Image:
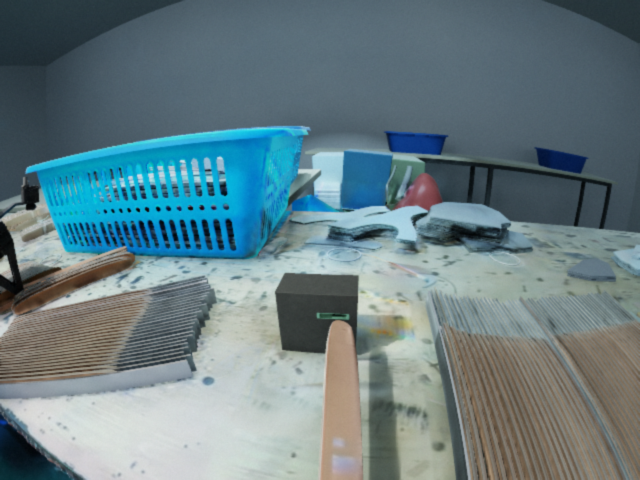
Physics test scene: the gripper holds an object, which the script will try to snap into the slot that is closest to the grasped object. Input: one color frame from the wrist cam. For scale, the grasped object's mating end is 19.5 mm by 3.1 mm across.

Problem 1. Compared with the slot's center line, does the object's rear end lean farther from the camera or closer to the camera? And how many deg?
4 deg farther
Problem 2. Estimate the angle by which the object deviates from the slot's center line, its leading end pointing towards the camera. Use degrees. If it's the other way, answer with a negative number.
4
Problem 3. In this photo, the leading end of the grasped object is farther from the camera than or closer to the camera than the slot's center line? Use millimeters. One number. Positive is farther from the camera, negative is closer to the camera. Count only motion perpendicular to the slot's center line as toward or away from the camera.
-1.3
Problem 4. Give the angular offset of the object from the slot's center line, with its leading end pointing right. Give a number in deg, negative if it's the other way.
-5
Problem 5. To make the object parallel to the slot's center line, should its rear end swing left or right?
Left
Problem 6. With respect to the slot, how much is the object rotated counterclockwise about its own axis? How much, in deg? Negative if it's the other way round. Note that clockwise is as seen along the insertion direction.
-21
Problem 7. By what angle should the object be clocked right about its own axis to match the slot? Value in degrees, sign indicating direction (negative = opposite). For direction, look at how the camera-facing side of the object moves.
-21
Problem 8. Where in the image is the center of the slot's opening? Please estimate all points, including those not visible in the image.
(332, 316)
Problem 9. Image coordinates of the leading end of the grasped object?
(341, 322)
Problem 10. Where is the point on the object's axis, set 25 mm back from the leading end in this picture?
(341, 346)
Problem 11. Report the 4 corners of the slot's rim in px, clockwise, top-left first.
(319, 313), (346, 314), (346, 319), (319, 317)
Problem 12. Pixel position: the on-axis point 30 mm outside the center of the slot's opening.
(328, 341)
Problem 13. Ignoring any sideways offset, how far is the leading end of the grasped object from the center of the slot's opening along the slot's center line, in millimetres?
8.1 mm
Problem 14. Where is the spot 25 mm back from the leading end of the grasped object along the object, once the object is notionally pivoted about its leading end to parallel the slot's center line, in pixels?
(338, 344)
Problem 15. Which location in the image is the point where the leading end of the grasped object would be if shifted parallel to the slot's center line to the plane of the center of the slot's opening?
(342, 316)
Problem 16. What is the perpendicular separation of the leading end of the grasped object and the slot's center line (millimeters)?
6.9
